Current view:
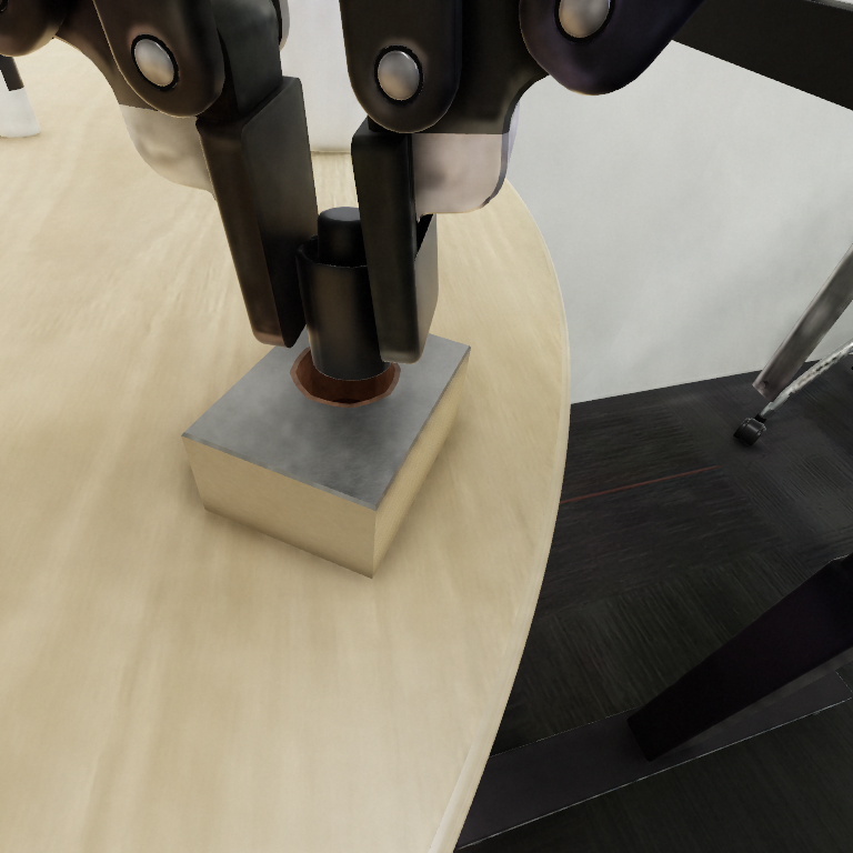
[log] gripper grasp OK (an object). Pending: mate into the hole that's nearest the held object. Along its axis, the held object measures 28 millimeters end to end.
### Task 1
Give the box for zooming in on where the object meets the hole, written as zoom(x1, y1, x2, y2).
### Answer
zoom(190, 120, 540, 470)
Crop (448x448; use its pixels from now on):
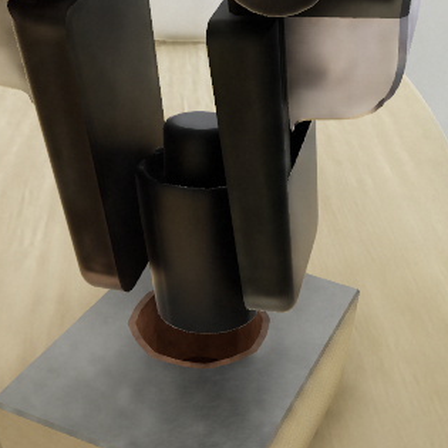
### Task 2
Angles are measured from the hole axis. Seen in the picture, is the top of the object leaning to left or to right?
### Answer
left
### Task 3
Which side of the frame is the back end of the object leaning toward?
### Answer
Left
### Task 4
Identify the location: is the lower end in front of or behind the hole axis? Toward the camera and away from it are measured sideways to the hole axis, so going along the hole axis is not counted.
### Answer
in front
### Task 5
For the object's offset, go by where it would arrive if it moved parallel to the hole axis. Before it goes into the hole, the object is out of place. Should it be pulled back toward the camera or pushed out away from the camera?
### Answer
Pushed out
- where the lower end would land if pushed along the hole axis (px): (208,331)
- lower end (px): (208,306)
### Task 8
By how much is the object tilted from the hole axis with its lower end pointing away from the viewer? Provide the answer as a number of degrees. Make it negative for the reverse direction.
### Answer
-6
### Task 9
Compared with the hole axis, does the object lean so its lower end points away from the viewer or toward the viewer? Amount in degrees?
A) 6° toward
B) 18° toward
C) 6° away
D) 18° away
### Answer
A
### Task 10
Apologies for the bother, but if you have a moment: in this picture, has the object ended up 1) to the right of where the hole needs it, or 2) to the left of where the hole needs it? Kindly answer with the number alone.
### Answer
1
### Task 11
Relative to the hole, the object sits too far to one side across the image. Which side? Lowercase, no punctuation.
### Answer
right
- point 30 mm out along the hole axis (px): (198,145)
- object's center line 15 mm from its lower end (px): (204,216)
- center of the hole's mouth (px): (200,321)
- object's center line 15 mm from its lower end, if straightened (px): (208,222)
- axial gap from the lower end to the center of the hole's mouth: 5.1 mm
